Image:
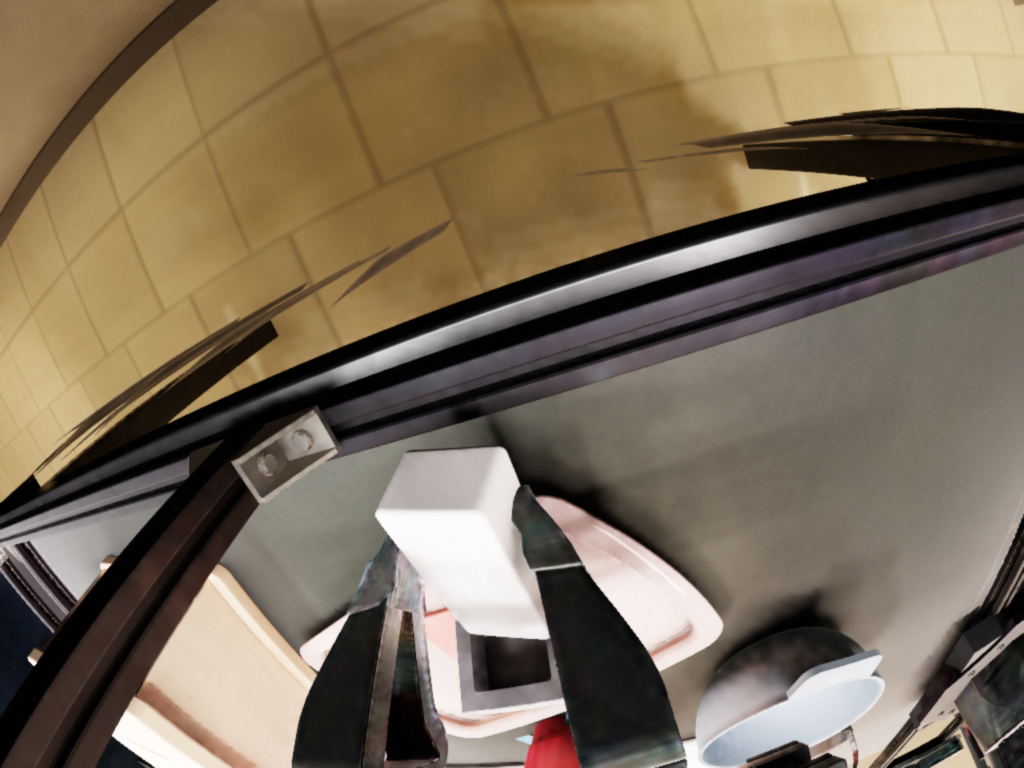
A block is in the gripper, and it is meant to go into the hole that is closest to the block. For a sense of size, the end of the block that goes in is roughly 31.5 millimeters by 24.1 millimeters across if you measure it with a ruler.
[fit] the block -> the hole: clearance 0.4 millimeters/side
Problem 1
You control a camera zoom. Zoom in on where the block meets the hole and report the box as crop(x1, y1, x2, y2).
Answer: crop(270, 378, 660, 768)
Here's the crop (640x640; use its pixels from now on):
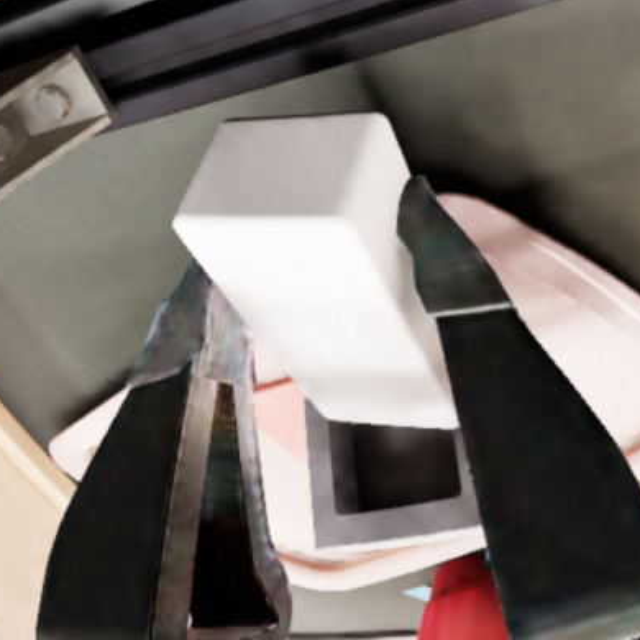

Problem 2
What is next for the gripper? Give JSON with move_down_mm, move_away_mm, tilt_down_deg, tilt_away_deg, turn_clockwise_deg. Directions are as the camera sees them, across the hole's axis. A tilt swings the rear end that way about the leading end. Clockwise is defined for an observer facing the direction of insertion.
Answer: {"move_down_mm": 17.9, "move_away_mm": 1.1, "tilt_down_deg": 18, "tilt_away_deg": 6, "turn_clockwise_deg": -13}

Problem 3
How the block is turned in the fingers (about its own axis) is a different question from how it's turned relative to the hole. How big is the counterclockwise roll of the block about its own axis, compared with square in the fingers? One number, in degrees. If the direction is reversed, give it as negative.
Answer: -16
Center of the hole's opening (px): [390, 456]
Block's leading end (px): [402, 379]
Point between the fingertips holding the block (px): [310, 207]
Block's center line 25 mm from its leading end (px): [367, 322]
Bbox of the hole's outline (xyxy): [327, 390, 463, 516]
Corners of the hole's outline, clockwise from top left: [327, 418], [447, 390], [463, 495], [335, 516]
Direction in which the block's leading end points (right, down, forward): [0.28, 0.79, 0.54]
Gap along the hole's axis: 7.3 mm
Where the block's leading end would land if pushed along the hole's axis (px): [417, 384]
